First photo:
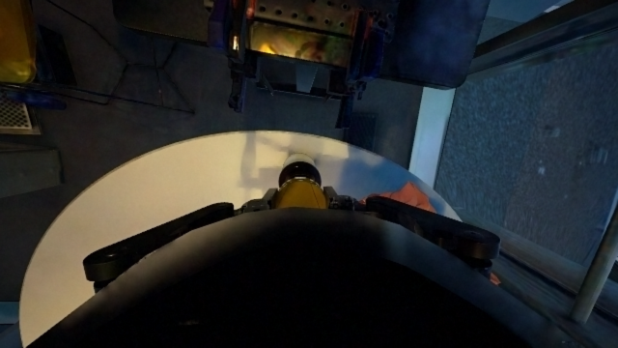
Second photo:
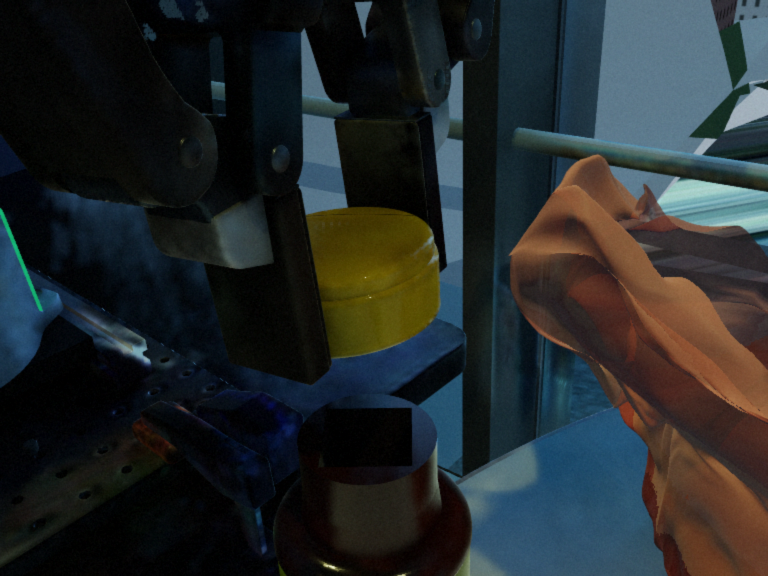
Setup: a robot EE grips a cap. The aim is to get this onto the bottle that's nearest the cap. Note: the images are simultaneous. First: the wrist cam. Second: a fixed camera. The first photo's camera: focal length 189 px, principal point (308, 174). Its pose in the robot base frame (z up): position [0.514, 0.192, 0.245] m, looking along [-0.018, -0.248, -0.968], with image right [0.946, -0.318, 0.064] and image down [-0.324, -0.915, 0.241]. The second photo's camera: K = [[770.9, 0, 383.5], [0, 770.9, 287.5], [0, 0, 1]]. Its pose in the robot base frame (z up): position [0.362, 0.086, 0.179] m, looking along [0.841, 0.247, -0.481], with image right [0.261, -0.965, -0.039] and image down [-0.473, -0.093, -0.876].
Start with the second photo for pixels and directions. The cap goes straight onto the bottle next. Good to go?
Not yet. Tilt the cap's tail end 4° right and 3° closer to the camera, pivoting on its leading end. Move the cap 2.6 mm right. Then slide it straight on.
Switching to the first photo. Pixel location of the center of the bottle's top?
(300, 190)
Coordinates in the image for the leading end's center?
(300, 200)
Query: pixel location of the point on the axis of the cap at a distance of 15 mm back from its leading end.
(300, 206)
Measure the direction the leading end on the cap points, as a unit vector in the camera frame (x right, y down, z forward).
[-0.06, -0.16, 0.99]
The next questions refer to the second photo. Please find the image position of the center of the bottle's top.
(367, 436)
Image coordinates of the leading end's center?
(347, 309)
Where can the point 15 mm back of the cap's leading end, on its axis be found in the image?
(337, 244)
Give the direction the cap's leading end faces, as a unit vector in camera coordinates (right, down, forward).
[0.11, 0.89, 0.44]
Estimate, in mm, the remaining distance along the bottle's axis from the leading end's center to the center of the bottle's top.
34.0 mm
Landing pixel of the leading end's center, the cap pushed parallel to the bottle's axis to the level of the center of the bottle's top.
(356, 433)
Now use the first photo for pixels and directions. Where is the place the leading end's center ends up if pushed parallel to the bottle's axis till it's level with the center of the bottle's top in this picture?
(299, 187)
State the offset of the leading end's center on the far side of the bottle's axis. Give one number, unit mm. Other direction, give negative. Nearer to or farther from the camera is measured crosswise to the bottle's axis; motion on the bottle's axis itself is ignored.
-2.7
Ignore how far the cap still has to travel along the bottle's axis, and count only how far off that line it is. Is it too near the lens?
Yes
